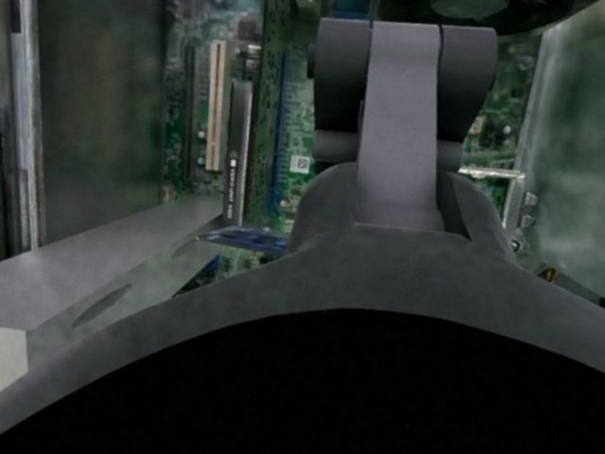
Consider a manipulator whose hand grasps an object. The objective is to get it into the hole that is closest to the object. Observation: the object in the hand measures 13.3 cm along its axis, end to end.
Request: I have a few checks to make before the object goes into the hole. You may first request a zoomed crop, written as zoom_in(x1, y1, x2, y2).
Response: zoom_in(150, 140, 320, 310)
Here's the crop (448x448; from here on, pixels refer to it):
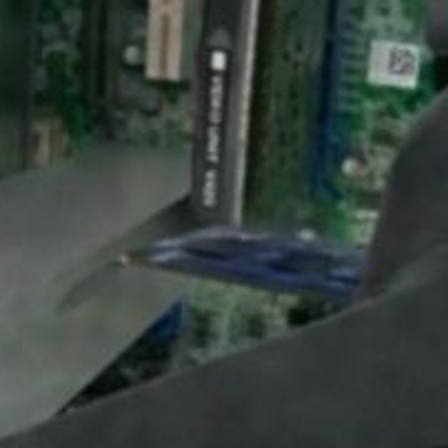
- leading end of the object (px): x=173, y=241
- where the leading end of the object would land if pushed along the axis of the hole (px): x=101, y=232
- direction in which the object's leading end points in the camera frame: [-0.93, -0.16, 0.34]
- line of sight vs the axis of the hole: 70°

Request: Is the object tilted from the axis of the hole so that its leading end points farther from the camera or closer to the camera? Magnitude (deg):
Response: farther, 16°

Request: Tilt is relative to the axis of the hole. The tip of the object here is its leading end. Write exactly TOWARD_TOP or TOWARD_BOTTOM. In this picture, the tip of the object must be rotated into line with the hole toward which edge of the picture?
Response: TOWARD_BOTTOM

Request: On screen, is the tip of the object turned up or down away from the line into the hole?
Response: up

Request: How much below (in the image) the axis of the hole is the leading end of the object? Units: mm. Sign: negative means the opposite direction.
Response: -9.3

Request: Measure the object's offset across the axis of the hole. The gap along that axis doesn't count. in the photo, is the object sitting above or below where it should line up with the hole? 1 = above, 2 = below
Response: 1
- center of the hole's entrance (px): x=92, y=284
